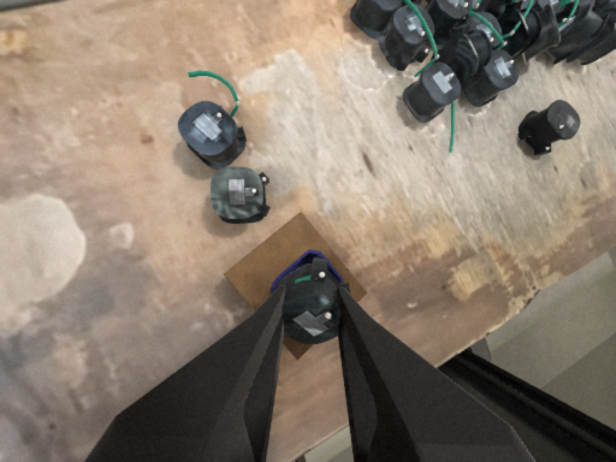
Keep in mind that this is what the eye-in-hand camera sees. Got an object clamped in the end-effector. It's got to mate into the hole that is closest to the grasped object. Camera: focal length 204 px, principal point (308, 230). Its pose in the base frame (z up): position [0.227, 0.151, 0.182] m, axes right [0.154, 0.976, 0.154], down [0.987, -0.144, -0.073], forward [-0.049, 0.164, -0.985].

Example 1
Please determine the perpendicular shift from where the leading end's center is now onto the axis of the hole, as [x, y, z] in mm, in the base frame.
[2.9, -0.3, 0.0]

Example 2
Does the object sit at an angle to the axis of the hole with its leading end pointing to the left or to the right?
right

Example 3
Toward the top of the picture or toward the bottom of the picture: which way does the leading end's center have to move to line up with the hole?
down

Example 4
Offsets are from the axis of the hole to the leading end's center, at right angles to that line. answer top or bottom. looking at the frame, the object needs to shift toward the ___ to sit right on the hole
bottom

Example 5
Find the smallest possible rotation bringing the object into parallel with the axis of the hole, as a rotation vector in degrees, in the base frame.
[-14, -32, 0]

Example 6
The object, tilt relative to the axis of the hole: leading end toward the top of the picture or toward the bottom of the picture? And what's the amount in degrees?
34° up

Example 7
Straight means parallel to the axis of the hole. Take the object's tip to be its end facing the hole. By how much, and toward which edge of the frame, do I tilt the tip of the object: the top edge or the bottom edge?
34° toward the bottom edge
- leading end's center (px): (313, 289)
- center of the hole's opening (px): (310, 290)
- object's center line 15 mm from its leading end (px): (313, 311)
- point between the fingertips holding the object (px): (311, 294)
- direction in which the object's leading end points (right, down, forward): [0.02, -0.50, 0.87]

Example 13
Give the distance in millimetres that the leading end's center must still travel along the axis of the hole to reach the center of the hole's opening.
Hard to tell from this far: about 8 to 22 mm. A closer look would settle it.
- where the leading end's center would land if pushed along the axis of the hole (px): (309, 285)
